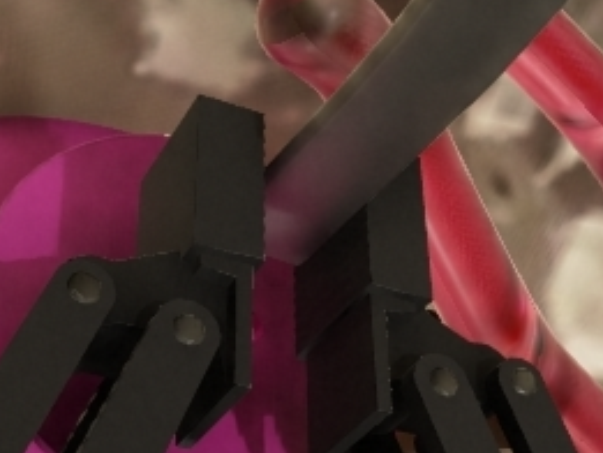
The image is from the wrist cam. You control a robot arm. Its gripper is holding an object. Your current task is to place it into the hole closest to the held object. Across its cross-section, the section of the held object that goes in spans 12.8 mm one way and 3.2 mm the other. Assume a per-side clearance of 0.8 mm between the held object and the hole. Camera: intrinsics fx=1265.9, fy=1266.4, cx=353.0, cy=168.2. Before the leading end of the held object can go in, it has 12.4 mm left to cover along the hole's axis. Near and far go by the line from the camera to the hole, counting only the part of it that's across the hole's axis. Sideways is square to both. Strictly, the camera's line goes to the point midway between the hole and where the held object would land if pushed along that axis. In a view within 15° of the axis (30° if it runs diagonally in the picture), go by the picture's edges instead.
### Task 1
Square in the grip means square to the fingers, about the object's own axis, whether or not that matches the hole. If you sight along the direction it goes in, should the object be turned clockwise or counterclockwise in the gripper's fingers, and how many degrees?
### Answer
Counterclockwise, 4 degrees
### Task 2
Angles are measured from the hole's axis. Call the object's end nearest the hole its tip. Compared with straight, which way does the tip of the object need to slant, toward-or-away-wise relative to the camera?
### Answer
Toward the camera
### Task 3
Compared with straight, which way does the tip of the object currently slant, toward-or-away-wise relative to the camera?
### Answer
Away from the camera
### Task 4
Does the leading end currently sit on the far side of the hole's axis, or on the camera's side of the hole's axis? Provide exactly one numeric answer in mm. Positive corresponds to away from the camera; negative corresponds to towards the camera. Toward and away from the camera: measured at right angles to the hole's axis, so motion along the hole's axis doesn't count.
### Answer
3
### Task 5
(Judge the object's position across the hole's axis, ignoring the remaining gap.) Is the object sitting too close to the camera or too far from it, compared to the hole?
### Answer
Too far
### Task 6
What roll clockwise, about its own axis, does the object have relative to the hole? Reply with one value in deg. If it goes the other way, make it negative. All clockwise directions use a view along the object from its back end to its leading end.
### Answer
2
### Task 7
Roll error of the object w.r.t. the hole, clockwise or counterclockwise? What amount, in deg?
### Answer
Clockwise, 2 deg
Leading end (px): [260, 244]
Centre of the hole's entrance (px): [208, 316]
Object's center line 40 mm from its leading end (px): [412, 50]
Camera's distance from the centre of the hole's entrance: 15.7 cm
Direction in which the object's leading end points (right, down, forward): [-0.42, 0.50, 0.76]
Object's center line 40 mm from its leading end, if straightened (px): [435, 24]
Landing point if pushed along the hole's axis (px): [217, 297]
